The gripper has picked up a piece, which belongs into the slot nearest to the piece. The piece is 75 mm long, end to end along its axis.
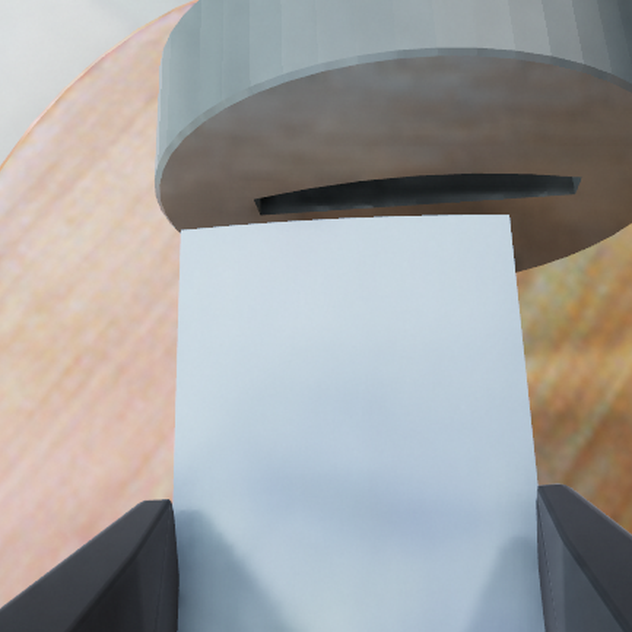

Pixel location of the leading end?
(344, 223)

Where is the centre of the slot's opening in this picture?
(417, 190)

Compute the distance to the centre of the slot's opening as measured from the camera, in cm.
15.3 cm

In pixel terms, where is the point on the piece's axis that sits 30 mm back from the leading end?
(356, 544)

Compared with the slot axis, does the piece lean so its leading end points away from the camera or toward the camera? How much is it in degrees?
Toward, 8.5°

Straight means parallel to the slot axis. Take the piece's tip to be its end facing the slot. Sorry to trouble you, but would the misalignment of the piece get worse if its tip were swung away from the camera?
No

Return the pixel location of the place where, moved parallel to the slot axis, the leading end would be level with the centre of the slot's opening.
(340, 143)

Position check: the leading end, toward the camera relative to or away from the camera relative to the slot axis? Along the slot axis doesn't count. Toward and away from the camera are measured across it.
Toward

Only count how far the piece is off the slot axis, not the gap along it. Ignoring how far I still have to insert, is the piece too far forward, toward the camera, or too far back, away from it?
It's too far forward.

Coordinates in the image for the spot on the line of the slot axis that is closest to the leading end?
(424, 266)

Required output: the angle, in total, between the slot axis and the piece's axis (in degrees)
8.6°
